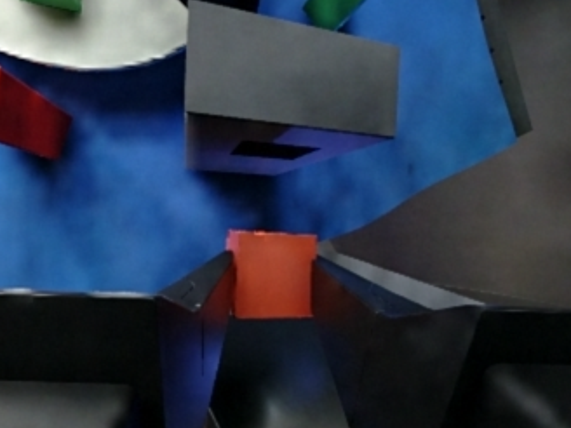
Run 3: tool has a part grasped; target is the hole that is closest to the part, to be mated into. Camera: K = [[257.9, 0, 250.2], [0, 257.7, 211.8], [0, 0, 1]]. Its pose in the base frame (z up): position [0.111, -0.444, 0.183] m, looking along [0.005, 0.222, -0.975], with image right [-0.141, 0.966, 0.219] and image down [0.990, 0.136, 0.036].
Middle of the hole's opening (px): (271, 151)
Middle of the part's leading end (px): (268, 232)
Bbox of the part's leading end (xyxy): [228, 230, 317, 235]
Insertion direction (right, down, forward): [0.04, -1.00, -0.03]
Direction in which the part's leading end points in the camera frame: [0.06, -1.00, 0.06]
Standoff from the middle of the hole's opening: 33.6 mm
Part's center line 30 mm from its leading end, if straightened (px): (265, 303)
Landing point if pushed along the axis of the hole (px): (271, 151)
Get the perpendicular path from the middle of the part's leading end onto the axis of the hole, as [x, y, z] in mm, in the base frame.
[0.0, -0.2, -0.1]
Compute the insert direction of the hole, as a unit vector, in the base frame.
[-0.99, -0.11, 0.00]
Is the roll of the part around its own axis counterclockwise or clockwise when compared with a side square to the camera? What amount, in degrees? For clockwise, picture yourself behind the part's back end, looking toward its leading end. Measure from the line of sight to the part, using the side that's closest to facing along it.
Clockwise, 17 degrees
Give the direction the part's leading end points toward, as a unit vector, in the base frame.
[-0.99, -0.07, -0.08]
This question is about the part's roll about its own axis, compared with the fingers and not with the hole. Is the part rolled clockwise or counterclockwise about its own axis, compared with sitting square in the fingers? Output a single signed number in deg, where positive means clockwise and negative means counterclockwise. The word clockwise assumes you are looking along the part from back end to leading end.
12
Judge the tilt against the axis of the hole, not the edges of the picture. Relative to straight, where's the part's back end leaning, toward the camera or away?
It's leaning toward the camera.
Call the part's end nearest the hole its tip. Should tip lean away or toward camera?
toward
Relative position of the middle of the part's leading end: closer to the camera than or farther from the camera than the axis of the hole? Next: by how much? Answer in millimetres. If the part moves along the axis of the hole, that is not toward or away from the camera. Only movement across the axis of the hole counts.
Unclear from this view: probably between 12.0 mm closer and 2.0 mm farther. A closer look or another angle would help.
